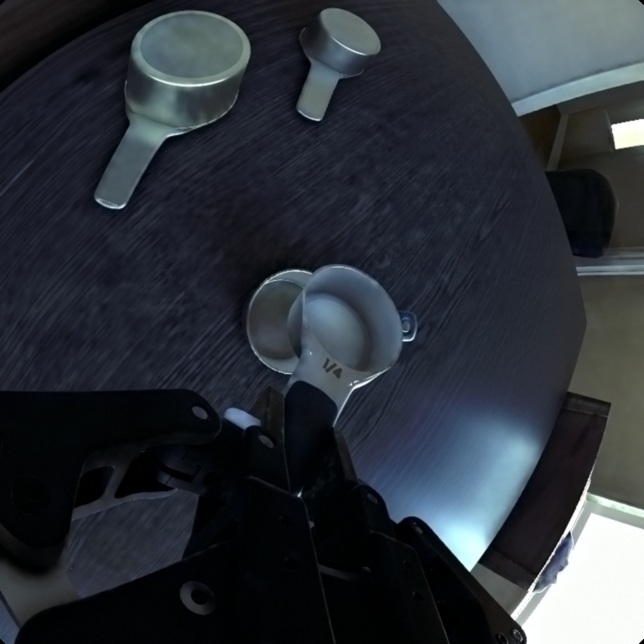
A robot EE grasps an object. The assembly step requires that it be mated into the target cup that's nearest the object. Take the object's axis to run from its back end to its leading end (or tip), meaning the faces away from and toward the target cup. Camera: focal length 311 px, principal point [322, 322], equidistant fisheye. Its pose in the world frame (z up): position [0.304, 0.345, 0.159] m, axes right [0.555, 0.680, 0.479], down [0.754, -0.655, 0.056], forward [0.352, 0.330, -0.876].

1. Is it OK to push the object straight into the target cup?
No. Tilt the object's back end 28° toward the bottom of the picture, pivoting on its leading end. Move the object 4 mm toward the top of the picture and 9 mm toward the viewer. Then guide it straight in.
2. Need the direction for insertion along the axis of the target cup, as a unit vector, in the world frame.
[0.00, 0.00, -1.00]
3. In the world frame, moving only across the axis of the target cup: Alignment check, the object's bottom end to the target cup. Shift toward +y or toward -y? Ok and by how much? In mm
2 mm -y
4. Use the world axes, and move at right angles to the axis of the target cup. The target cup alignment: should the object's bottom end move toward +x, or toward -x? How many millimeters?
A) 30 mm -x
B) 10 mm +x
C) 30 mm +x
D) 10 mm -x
D
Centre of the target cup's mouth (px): [298, 321]
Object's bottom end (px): [331, 334]
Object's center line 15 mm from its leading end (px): [346, 323]
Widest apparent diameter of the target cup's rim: 101 px
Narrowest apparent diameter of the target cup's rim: 92 px
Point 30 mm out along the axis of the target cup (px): [321, 325]
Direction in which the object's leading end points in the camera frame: [-0.49, 0.41, 0.77]
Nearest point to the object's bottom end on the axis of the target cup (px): [319, 324]
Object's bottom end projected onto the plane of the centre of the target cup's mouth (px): [309, 330]
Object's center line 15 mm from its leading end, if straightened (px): [346, 337]
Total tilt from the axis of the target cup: 28°
